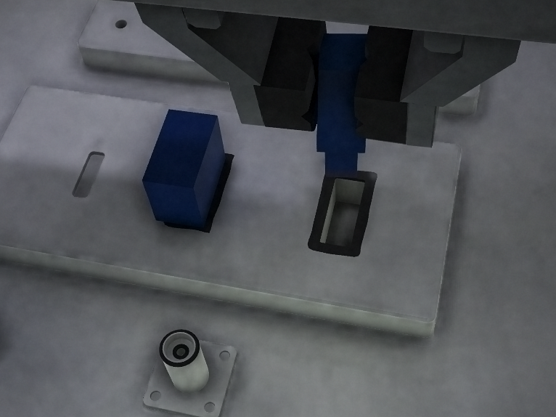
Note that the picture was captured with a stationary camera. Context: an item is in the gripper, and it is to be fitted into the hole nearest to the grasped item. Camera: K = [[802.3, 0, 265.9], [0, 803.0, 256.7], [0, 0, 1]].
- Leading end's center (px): [342, 143]
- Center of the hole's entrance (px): [342, 210]
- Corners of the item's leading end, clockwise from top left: [329, 110], [359, 111], [356, 177], [325, 176]
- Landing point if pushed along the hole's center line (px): [342, 203]
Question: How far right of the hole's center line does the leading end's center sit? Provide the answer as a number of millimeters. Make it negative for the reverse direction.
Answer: -0.1
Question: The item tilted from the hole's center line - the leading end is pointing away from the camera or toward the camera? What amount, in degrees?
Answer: Toward, 2 degrees
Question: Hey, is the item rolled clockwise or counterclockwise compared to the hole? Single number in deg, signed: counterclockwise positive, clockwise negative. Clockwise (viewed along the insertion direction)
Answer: 9
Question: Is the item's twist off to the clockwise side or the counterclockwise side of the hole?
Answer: counterclockwise
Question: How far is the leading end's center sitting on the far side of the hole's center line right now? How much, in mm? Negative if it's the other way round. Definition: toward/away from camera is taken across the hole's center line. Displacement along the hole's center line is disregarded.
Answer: 1.9
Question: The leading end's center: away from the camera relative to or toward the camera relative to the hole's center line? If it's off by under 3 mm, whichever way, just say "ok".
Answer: ok
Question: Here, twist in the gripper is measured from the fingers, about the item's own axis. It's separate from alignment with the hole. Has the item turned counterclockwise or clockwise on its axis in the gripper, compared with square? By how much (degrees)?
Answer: Counterclockwise, 9 degrees
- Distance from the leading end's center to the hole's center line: 1.9 mm
